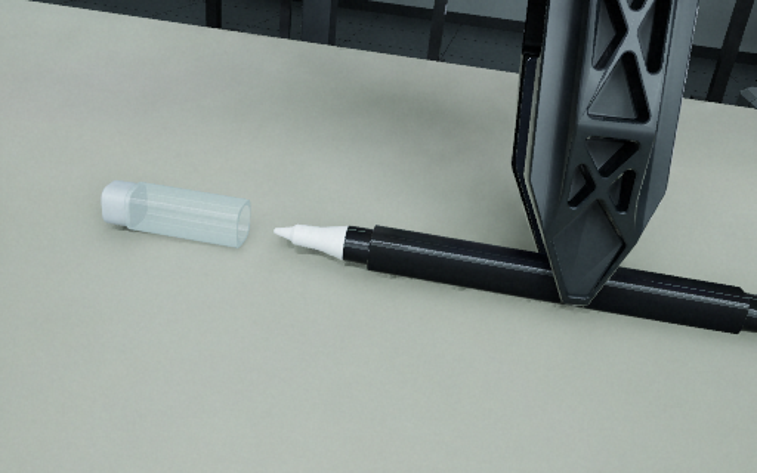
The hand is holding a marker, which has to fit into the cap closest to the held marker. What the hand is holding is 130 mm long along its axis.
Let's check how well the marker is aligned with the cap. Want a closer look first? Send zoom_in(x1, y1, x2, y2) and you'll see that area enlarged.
zoom_in(200, 130, 420, 350)
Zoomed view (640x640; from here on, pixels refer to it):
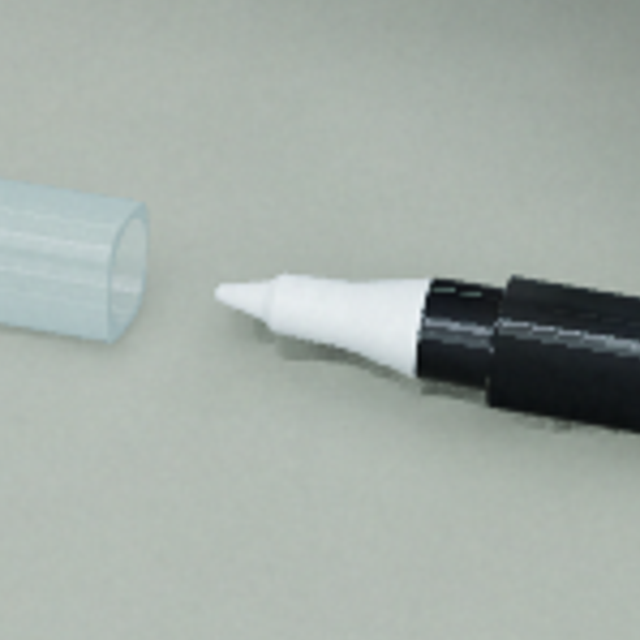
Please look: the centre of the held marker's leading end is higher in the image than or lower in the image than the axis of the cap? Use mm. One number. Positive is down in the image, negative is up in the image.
0.4
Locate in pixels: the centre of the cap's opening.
[128, 271]
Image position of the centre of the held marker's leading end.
[213, 291]
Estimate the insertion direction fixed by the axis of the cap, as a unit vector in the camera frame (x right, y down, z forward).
[-0.98, -0.16, 0.09]
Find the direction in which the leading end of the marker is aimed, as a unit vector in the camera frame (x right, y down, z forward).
[-0.98, -0.17, 0.07]
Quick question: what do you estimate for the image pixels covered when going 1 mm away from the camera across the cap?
3.4
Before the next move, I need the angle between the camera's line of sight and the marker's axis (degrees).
77.6°
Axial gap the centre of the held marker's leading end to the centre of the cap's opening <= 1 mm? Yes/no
no
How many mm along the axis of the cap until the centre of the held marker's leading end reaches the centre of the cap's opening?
7.2 mm
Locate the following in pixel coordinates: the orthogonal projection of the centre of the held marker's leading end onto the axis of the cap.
[214, 286]
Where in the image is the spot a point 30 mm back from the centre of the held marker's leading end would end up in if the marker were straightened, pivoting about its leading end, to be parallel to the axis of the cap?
[579, 353]
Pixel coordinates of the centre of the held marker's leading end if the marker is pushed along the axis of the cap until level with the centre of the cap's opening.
[127, 277]
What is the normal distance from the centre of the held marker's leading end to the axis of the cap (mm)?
0.5 mm
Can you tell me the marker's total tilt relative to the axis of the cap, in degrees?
1.0°
